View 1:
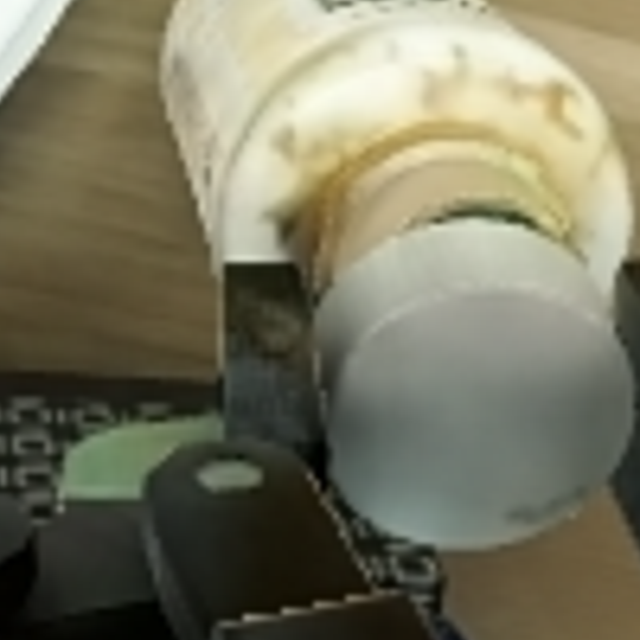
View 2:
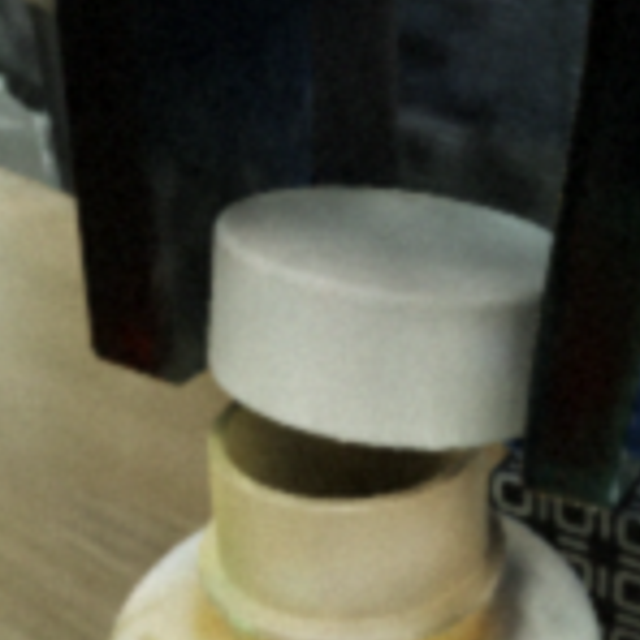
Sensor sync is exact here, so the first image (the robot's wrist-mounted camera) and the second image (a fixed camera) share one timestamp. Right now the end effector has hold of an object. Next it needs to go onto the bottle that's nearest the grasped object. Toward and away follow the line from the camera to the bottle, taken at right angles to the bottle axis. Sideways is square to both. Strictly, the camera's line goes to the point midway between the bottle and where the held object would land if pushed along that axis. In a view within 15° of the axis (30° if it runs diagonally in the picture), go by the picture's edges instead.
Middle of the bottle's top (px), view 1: (475, 307)
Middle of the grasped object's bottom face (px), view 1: (456, 355)
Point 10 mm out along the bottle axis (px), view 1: (503, 350)
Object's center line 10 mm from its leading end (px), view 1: (476, 417)
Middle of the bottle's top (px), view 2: (348, 430)
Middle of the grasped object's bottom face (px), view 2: (393, 373)
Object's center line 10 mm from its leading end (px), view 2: (405, 249)
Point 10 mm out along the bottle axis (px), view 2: (342, 315)
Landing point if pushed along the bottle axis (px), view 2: (394, 420)
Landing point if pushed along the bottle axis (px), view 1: (445, 337)
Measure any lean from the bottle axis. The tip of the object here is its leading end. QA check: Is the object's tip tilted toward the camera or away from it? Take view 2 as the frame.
The tip is tilted 6° toward the camera.
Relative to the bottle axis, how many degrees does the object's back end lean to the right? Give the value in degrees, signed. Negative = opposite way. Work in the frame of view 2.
7
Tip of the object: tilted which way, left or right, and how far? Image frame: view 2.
7° to the left
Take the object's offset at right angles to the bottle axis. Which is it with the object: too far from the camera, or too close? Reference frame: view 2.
Too far from the camera, 1.2 mm.
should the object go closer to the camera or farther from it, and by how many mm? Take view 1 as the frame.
closer to the camera, 1.0 mm
